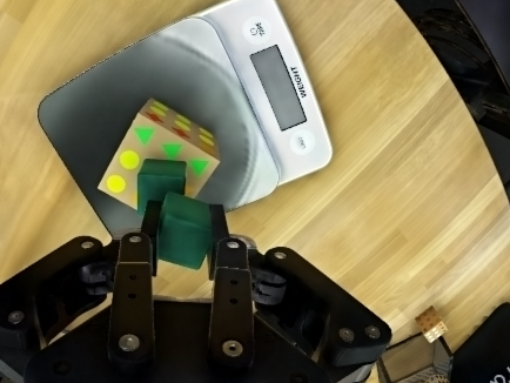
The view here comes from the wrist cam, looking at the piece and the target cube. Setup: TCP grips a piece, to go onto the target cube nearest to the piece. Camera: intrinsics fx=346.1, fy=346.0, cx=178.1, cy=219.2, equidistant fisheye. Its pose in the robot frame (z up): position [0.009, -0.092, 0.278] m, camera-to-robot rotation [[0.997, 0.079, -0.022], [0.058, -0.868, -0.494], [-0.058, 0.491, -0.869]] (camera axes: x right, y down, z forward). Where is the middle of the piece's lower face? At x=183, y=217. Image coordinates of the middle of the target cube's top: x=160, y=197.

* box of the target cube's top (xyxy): [136, 173, 185, 219]
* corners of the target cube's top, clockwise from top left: x=137, y=173, x=185, y=177, x=182, y=219, x=136, y=216
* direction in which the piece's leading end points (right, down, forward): [0.02, -0.50, 0.87]
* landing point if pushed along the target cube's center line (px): x=184, y=211
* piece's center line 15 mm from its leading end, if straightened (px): x=182, y=232
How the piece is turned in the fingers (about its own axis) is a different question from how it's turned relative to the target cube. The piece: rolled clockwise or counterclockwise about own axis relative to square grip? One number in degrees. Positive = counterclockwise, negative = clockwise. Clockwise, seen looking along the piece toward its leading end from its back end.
-16
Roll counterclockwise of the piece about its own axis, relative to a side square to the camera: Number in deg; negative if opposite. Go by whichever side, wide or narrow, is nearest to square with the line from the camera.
-18
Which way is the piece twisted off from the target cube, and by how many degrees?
Clockwise, 16°
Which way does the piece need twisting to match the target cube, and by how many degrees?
Counterclockwise, 16°
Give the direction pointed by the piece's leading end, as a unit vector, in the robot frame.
[-0.04, 0.01, -1.00]
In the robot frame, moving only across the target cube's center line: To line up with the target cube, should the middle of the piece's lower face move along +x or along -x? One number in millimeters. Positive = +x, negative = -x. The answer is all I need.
-13
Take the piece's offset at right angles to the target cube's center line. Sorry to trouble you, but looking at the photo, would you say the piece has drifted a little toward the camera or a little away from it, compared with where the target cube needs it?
away
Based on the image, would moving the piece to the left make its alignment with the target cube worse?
No
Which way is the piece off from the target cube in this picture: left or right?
right
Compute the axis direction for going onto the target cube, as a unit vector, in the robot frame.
[0.00, 0.00, -1.00]
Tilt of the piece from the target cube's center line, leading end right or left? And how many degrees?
left, 2°
